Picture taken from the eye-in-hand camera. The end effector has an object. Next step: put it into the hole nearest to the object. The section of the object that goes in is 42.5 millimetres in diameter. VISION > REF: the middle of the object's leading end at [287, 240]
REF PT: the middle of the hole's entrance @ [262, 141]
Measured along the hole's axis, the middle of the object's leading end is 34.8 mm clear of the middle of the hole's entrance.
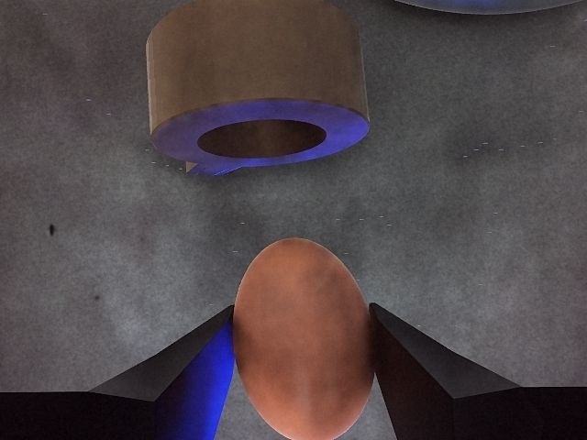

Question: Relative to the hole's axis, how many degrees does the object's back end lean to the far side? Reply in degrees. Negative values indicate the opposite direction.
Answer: -15.1
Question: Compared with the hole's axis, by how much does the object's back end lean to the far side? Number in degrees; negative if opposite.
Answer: -15.1
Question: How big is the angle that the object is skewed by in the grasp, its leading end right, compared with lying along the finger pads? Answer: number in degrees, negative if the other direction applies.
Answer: -8.9
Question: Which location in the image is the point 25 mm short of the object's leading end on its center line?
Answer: [299, 315]
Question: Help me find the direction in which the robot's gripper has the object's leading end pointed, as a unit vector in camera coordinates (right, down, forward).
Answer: [-0.17, -0.92, 0.35]
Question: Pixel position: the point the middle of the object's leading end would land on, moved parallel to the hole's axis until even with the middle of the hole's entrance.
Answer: [278, 140]
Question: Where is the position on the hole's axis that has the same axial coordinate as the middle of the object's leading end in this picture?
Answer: [270, 242]
